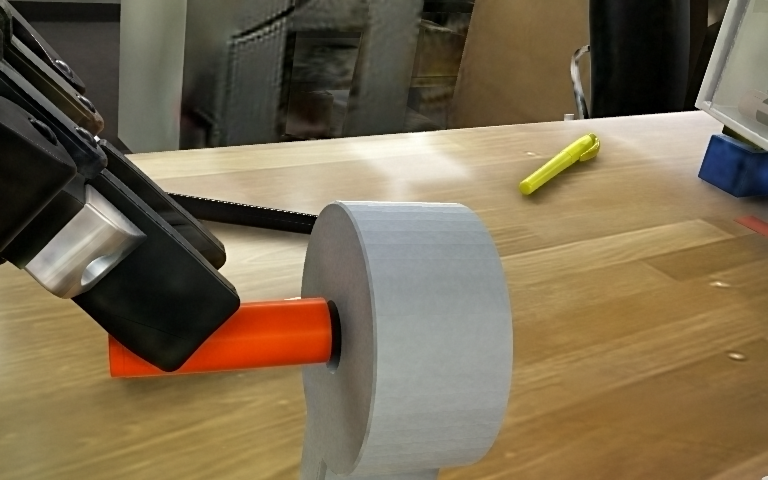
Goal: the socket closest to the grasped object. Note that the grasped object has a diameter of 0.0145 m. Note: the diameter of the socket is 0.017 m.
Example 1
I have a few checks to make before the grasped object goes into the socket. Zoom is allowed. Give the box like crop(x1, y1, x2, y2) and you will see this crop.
crop(220, 240, 440, 460)
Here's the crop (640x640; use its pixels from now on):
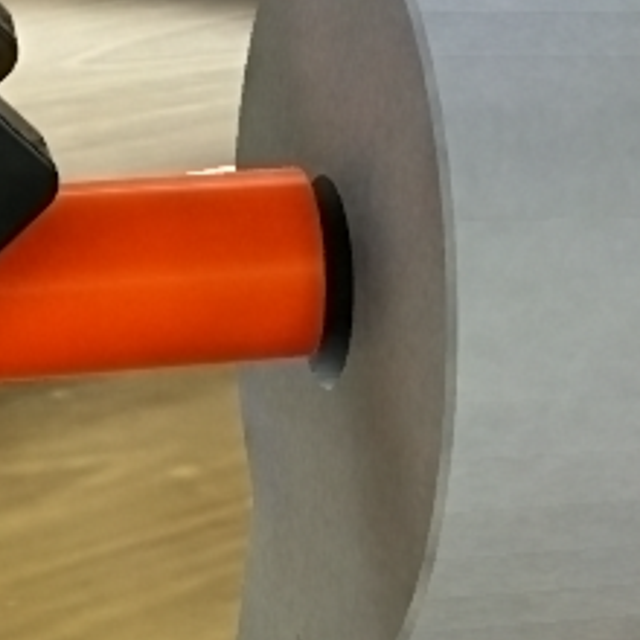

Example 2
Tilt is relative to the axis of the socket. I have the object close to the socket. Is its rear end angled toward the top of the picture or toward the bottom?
Bottom

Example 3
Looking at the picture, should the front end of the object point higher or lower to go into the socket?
lower

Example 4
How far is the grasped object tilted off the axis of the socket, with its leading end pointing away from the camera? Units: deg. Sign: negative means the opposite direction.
-3

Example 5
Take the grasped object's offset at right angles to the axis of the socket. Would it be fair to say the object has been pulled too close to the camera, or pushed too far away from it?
pulled

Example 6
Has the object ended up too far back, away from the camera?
No
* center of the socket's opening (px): (323, 281)
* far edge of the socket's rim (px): (296, 281)
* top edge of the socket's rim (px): (321, 174)
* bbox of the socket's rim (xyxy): [296, 175, 353, 388]
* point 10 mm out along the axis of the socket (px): (201, 285)
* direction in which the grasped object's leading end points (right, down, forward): [0.96, -0.04, 0.28]
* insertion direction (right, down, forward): [0.94, 0.00, 0.33]
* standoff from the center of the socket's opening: 3.6 mm
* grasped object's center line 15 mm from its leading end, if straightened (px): (112, 267)
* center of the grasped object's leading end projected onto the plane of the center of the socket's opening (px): (350, 259)
